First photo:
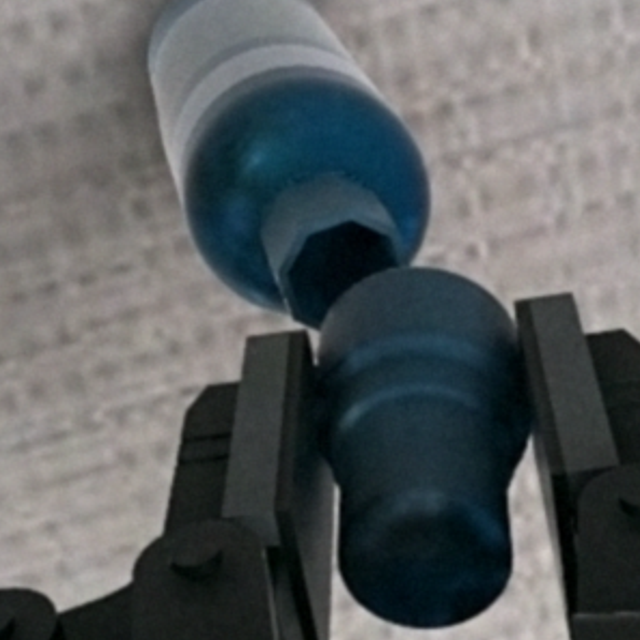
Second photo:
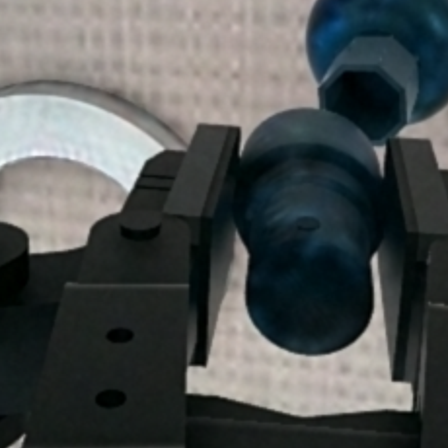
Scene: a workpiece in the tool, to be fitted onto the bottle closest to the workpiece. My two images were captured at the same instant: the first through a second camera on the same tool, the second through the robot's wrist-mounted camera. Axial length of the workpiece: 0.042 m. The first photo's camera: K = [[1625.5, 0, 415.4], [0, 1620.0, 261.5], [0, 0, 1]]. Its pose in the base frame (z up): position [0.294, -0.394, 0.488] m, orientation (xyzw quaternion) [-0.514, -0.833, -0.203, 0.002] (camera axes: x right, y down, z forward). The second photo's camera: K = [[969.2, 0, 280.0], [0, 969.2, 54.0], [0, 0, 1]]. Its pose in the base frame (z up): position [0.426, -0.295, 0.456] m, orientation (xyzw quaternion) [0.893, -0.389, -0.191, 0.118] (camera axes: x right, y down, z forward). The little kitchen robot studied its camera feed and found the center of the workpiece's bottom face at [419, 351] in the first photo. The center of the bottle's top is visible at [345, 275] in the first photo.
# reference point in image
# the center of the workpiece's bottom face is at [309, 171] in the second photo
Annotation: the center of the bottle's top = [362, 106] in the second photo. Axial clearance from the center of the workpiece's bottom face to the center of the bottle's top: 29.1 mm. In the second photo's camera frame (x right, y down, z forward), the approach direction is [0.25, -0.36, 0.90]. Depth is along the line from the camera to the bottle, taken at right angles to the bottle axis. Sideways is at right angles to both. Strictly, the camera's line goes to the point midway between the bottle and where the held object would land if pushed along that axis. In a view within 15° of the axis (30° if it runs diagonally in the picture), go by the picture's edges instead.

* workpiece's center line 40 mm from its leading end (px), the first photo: [436, 557]
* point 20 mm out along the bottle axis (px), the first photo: [373, 329]
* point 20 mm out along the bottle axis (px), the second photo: [342, 152]
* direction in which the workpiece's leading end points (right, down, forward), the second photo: [0.06, -0.28, 0.96]
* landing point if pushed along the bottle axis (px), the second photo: [342, 103]
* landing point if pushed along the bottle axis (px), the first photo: [374, 269]
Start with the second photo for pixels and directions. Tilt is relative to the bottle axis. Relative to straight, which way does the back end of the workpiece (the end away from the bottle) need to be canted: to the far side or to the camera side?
Far side
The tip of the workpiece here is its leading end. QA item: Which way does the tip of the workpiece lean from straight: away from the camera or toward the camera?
The tip leans 9° away from the camera.
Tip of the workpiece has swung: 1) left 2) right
1
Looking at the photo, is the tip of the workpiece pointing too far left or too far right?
It's pointing too far left.
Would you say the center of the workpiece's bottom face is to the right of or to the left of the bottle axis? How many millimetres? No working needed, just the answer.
left, 3.9 mm
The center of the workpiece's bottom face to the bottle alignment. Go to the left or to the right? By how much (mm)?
right, 3.9 mm
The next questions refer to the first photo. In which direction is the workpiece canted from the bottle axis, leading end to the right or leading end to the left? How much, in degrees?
right, 12°
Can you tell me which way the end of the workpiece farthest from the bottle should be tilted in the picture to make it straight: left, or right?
Right
